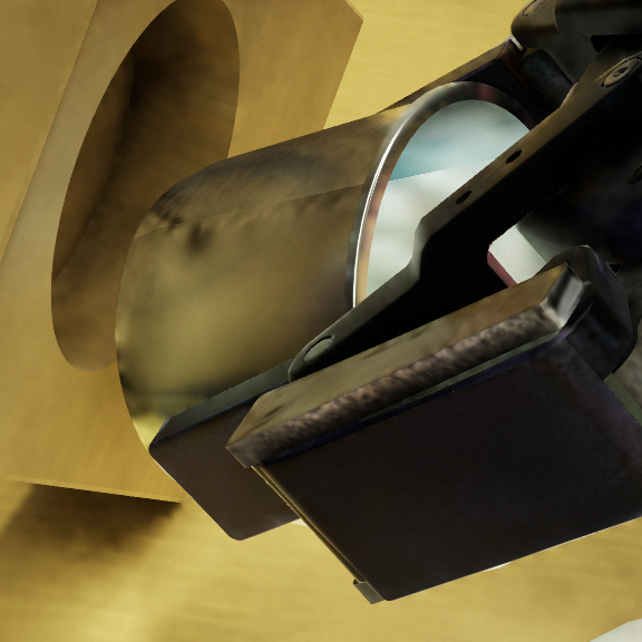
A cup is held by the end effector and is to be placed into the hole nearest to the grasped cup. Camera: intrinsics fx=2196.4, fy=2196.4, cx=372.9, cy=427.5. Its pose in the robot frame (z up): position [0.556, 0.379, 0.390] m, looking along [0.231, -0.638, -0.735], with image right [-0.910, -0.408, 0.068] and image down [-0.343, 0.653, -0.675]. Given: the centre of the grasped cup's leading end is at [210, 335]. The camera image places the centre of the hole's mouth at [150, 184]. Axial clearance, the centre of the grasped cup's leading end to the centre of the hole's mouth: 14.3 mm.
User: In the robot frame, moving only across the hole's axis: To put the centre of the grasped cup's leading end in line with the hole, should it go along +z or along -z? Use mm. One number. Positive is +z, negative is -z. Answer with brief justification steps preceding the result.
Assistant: Move down in the image ≈ -21.1 mm, along [0.00, 0.73, -0.69]
Move farther from the camera ≈ -15.6 mm, along [0.00, -0.69, -0.73]
z: -21.1 × -0.69 + -15.6 × -0.73 = 25.9 mm
Final answer: 25.9
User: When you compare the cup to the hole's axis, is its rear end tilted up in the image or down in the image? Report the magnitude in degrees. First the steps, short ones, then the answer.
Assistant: Leading end at [210, 335]
20 mm back along its center line: [304, 332]
If it were straight, that would be at [312, 373]
The difference has a component of 36.1 px up in the image
At about 5.75 px/mm, that's 36.1 / 5.75 = 6.3 mm
Its rear end leans asin(6.3 / 20) = 18° that way, so its leading end points down in the image
Final answer: 18° up
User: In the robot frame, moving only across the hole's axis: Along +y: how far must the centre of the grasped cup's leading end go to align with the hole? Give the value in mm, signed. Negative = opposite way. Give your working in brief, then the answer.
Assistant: Move down in the image ≈ -21.1 mm, along [0.00, 0.73, -0.69]
Move farther from the camera ≈ -15.6 mm, along [0.00, -0.69, -0.73]
y: -21.1 × 0.73 + -15.6 × -0.69 = -4.6 mm
Final answer: -4.6
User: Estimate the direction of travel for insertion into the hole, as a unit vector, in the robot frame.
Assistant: [1.00, 0.00, 0.00]
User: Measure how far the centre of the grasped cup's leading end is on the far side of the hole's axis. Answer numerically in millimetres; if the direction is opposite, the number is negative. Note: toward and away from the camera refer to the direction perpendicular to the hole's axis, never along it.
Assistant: 15.6
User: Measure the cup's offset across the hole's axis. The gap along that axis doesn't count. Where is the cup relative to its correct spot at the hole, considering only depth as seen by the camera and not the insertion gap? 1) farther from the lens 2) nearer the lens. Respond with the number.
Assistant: 1
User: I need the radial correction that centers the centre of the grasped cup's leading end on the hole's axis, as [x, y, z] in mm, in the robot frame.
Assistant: [0.0, -4.6, 25.9]
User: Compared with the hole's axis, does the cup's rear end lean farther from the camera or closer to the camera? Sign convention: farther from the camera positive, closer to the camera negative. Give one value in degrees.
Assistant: -20
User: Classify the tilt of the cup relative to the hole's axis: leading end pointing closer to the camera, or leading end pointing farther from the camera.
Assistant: farther
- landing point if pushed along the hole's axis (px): [139, 309]
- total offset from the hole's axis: 26.3 mm
